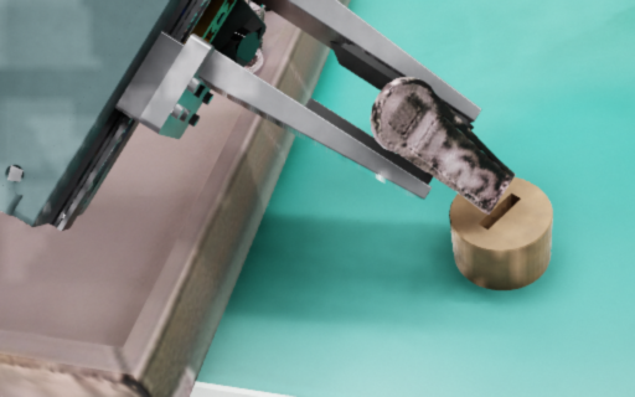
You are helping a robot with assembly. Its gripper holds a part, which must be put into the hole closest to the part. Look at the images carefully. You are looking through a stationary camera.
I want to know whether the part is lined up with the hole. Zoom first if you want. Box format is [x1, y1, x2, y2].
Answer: [310, 0, 610, 300]
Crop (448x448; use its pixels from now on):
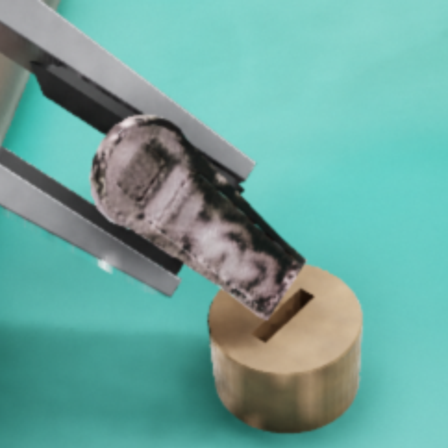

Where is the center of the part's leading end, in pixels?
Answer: (283,288)

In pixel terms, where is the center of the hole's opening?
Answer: (283,315)

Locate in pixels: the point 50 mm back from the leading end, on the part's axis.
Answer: (127,161)

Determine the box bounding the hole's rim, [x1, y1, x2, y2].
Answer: [250, 288, 315, 343]

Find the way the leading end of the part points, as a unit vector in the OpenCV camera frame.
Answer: [0.70, 0.43, 0.57]

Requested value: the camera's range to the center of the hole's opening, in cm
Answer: 20.6 cm

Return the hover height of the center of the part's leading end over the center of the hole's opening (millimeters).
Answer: 8 mm

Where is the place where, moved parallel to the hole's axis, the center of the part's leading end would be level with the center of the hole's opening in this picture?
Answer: (283,313)

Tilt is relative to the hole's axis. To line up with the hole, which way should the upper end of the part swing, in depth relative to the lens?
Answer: Away from the lens

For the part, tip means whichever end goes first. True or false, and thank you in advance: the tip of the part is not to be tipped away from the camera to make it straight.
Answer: True

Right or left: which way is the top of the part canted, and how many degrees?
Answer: Left, 30 degrees

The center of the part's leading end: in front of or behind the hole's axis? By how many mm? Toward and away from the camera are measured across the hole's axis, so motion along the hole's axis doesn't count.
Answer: Behind, 1 mm

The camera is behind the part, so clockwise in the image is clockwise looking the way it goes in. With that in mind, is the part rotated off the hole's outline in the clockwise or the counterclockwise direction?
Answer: It's rotated off in the clockwise direction.

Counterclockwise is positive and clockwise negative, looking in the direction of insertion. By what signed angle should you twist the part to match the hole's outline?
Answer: +3°

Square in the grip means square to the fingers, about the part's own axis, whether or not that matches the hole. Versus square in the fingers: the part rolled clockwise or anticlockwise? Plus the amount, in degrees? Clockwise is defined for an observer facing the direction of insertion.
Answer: Clockwise, 1°
